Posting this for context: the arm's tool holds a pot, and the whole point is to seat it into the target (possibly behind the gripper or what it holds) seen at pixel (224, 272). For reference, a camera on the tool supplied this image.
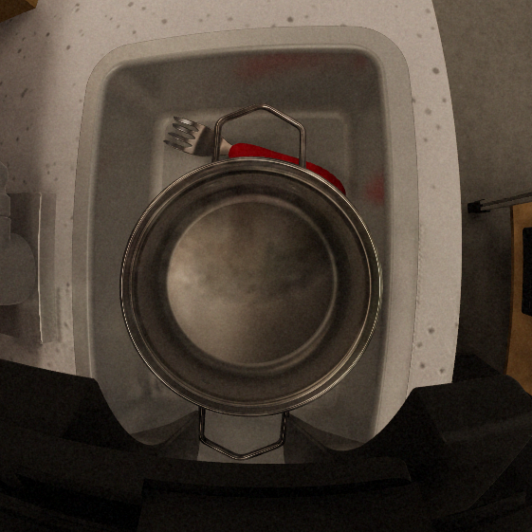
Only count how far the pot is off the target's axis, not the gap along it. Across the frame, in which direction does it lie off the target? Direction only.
right
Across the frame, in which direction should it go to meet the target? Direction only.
left
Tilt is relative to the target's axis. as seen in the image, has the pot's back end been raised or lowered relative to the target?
it's been raised.
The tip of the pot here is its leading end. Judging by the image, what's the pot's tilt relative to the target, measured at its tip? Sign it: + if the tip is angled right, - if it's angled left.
-10.3°
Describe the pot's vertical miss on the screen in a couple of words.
Too far down
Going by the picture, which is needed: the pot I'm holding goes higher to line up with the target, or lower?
higher
